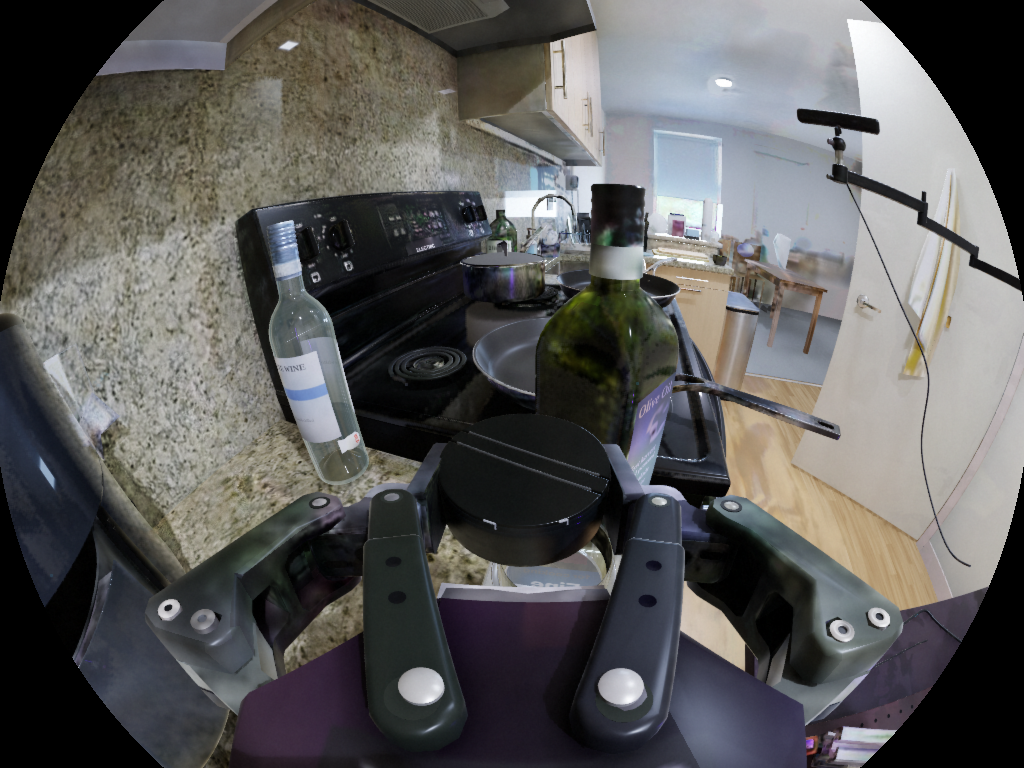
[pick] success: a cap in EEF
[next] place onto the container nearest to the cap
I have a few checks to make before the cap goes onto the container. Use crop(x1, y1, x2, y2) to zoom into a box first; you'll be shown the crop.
crop(360, 380, 640, 660)
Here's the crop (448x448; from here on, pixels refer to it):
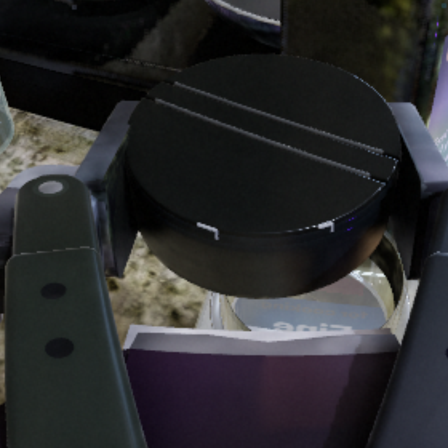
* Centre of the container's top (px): (313, 272)
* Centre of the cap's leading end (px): (262, 195)
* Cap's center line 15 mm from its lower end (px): (262, 144)
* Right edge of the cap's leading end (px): (389, 198)
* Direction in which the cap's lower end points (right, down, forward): [0.02, 0.89, 0.46]
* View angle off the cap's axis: 44°
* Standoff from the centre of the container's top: 35.7 mm
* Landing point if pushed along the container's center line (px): (263, 283)
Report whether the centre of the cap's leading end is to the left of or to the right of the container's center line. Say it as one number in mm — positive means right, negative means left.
-13.2
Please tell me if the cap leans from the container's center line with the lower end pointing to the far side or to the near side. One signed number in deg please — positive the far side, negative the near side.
-1
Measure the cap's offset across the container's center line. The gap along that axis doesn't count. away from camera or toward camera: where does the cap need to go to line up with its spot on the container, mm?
away from camera, 4.3 mm
